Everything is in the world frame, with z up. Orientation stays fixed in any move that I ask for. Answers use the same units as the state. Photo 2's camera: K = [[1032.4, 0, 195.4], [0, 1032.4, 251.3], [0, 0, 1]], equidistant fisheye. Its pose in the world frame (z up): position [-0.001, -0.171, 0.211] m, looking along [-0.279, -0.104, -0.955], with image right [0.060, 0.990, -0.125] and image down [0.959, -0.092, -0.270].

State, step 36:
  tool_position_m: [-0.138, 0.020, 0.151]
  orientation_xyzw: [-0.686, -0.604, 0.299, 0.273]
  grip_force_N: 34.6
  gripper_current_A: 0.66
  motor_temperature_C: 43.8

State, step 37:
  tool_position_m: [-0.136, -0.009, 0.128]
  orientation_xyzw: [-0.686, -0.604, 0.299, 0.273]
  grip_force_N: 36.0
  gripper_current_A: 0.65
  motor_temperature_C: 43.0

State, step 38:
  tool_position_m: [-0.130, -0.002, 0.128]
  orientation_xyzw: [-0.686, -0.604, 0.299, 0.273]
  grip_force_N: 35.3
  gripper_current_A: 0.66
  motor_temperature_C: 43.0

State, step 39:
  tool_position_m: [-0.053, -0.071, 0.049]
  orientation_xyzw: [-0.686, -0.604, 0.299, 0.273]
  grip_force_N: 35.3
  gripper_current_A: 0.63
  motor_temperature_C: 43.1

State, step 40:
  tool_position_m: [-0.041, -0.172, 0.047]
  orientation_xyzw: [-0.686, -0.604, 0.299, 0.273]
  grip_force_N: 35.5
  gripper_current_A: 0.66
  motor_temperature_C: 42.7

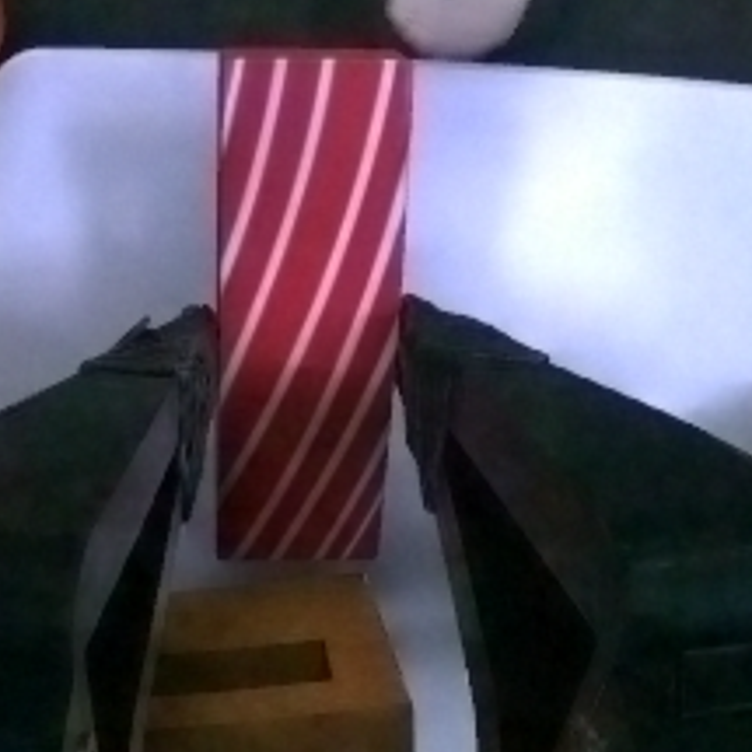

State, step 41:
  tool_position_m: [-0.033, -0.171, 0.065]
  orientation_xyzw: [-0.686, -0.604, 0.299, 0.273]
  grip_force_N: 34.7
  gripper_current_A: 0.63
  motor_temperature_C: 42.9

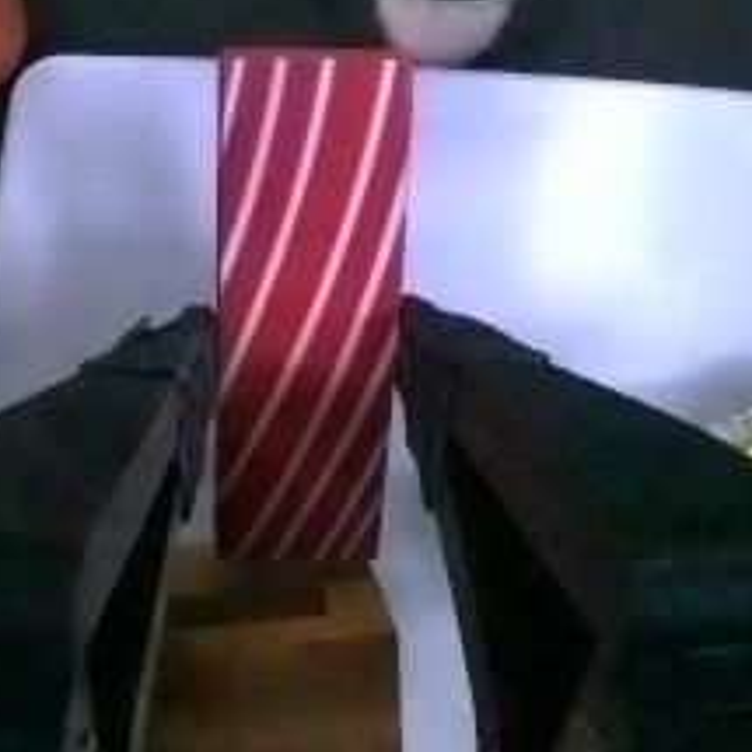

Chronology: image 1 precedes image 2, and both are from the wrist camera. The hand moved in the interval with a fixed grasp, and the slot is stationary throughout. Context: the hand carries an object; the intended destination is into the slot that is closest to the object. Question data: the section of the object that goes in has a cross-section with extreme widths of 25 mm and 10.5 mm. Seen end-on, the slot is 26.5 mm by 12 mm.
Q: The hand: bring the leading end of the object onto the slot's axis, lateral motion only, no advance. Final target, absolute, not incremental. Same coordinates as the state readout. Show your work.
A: Now at [-0.033, -0.171, 0.065]
Move by [0.003, -0.009, 0.008]
x: -0.033 + 0.003 = -0.030
y: -0.171 - 0.009 = -0.180
z: 0.065 + 0.008 = 0.073
=> [-0.030, -0.180, 0.073]
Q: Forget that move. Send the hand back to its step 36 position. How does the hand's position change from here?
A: [-0.105, 0.191, 0.086]
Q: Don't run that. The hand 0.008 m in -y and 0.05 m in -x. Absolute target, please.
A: [-0.083, -0.179, 0.065]
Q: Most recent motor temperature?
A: 42.9 C
